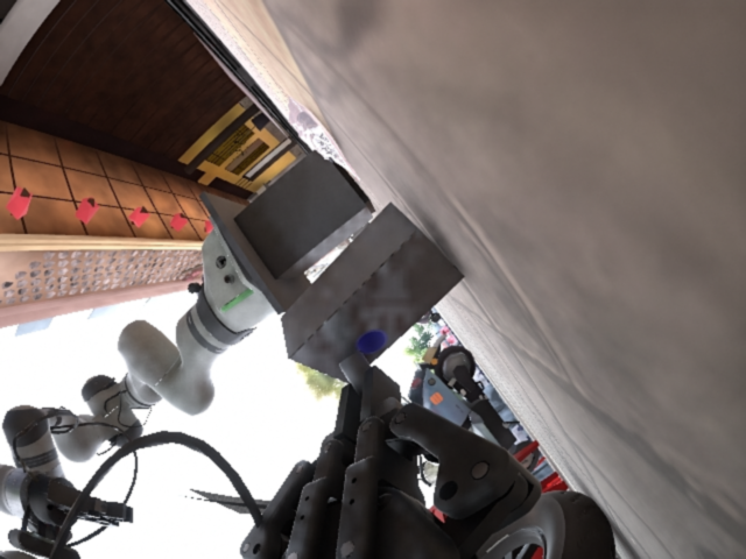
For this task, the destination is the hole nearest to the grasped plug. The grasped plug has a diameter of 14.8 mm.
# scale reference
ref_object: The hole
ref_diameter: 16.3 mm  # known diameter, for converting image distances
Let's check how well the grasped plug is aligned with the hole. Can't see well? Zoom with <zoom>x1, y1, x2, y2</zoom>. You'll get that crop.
<zoom>290, 300, 410, 420</zoom>
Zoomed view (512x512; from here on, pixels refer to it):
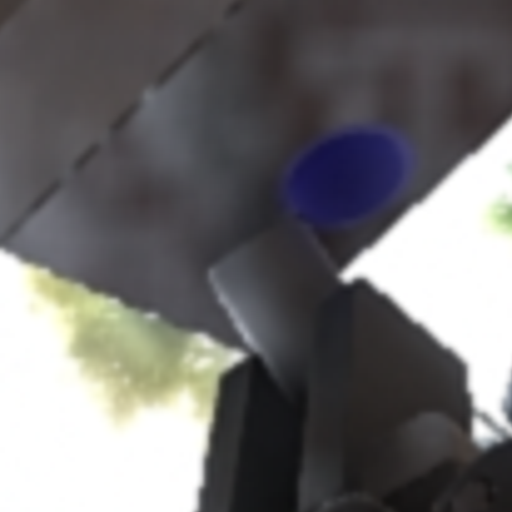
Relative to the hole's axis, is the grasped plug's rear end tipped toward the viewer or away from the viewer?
away
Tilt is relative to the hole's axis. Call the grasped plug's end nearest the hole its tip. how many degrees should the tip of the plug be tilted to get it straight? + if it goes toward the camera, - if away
-33°
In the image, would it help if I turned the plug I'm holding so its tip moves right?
Yes
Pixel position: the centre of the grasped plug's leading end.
(250, 237)
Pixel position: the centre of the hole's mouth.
(347, 178)
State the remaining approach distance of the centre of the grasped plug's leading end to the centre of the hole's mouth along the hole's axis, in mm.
3.0 mm
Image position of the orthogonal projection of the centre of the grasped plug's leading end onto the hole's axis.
(354, 194)
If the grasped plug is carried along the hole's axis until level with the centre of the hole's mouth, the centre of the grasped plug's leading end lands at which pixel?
(244, 221)
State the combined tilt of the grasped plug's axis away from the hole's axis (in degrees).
34°
